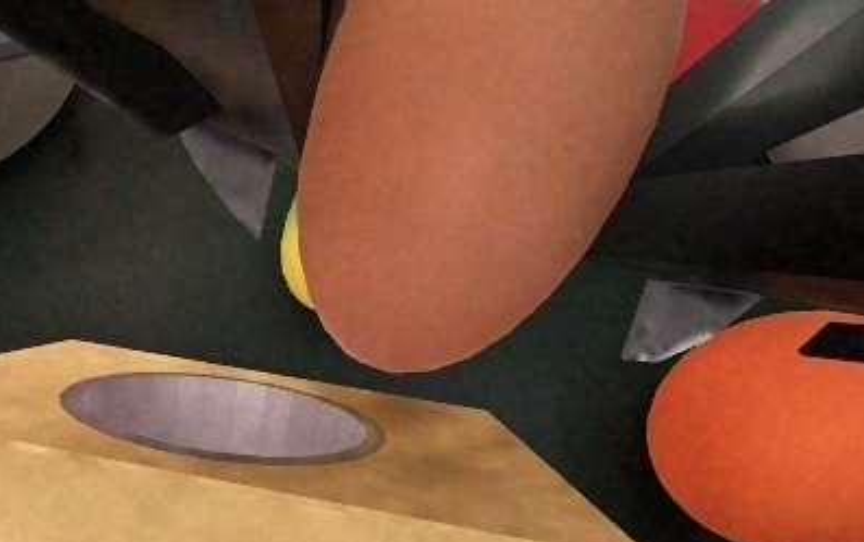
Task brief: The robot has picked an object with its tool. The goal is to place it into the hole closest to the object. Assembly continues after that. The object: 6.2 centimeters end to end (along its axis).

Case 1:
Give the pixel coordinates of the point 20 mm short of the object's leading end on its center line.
(425, 232)

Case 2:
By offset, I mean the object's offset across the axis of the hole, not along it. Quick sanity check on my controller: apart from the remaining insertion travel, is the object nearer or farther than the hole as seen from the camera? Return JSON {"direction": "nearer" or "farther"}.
{"direction": "farther"}

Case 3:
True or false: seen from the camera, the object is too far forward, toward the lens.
False

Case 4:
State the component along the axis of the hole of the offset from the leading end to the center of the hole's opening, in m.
0.0098

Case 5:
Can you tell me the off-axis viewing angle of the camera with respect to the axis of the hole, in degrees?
75

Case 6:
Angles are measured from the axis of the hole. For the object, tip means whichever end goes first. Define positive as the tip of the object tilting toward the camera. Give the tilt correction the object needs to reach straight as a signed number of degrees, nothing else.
7

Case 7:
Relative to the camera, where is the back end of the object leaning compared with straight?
Toward the camera

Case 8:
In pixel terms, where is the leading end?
(373, 365)

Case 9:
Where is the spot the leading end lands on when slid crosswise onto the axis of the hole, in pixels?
(235, 345)

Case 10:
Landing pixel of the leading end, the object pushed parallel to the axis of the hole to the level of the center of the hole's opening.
(360, 425)

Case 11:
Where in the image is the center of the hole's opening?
(228, 407)
